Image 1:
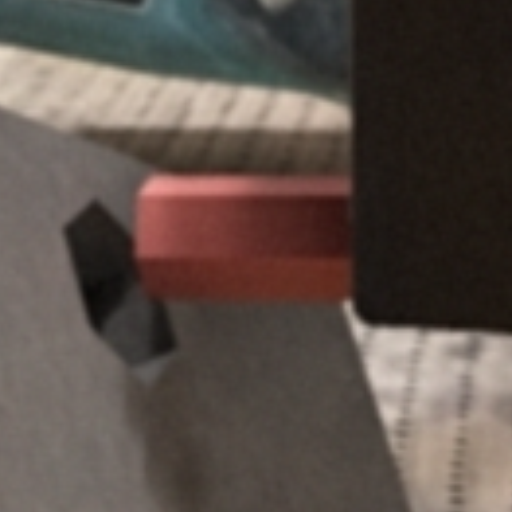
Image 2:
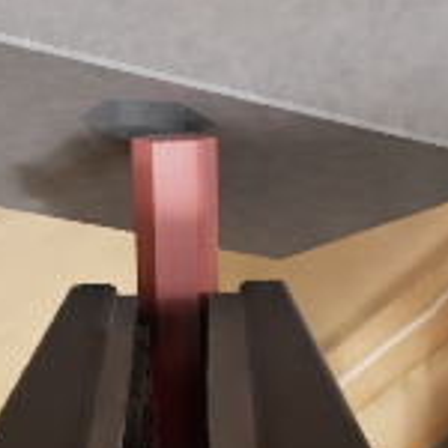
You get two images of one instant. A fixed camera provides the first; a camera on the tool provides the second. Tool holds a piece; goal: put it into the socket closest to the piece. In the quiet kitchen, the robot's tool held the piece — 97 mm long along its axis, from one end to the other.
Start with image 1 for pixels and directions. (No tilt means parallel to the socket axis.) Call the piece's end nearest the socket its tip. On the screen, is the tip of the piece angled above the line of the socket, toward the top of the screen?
Yes
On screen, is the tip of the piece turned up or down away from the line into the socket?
up
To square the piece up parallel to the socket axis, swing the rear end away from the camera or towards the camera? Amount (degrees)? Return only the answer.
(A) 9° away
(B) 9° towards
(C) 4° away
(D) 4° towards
B
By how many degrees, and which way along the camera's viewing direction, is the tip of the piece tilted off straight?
9° toward the camera
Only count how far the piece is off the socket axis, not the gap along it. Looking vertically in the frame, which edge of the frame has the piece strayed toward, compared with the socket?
The top edge
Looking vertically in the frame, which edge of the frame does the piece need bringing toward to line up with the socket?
The bottom edge
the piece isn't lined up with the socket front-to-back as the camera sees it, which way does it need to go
forward, toward the camera
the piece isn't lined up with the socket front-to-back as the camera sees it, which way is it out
back, away from the camera
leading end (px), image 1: (148, 237)
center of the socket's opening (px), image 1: (122, 290)
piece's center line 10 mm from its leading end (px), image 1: (311, 238)
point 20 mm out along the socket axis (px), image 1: (417, 162)
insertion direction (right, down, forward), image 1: [-0.82, 0.41, 0.39]
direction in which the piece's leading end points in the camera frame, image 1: [-0.96, 0.02, 0.27]
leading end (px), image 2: (174, 137)
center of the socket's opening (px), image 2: (147, 121)
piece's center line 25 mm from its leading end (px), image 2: (180, 403)
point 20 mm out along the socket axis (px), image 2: (134, 334)
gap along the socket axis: 2 mm
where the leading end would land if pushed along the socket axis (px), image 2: (175, 115)
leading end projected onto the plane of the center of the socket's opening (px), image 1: (120, 250)
